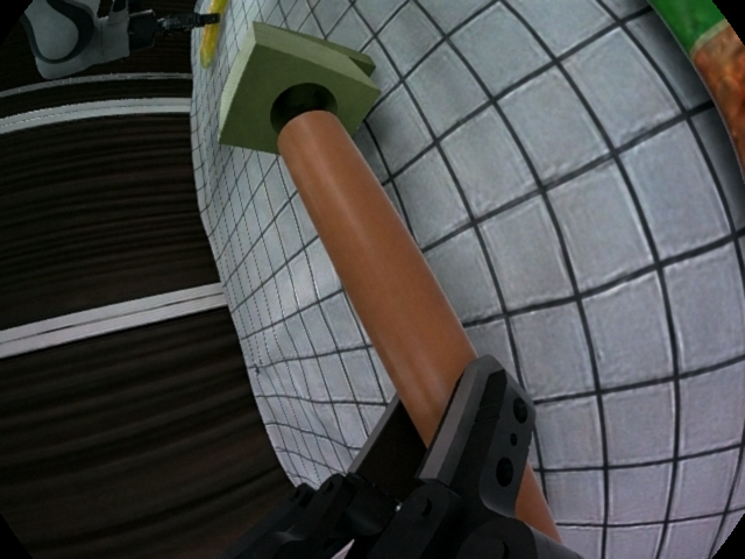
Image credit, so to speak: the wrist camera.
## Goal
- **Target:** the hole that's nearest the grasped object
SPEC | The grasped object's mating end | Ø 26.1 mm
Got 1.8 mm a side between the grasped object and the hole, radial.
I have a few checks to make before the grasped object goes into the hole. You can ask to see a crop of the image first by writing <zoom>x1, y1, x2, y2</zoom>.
<zoom>150, 30, 480, 360</zoom>
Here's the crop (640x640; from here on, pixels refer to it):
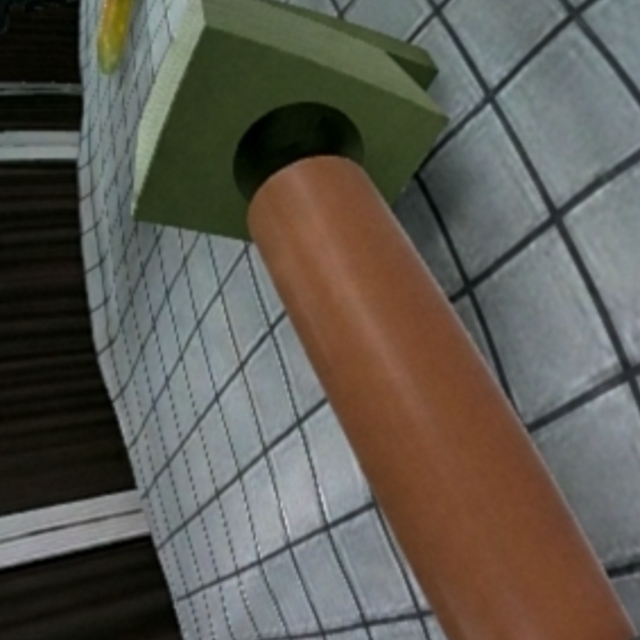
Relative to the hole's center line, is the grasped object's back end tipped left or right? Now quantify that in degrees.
Right, 5°
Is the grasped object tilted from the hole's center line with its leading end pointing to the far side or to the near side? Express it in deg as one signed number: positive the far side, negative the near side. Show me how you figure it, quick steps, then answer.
Leading end at [307, 203]
50 mm back along its center line: [418, 406]
If it were straight, that would be at [377, 381]
The difference has a component of 47.2 px to the far side
At about 3.85 px/mm, that's 47.2 / 3.85 = 12.3 mm
Its back end leans asin(12.3 / 50) = 14° that way, so its leading end points to the near side
Answer: -14
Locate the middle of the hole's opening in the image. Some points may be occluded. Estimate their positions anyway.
[299, 161]
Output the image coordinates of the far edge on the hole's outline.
[318, 211]
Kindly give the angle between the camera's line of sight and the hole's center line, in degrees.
29°
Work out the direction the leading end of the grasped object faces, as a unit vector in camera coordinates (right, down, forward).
[-0.45, -0.87, 0.22]
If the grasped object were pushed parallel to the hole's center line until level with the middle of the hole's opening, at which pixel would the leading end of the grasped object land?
[293, 165]
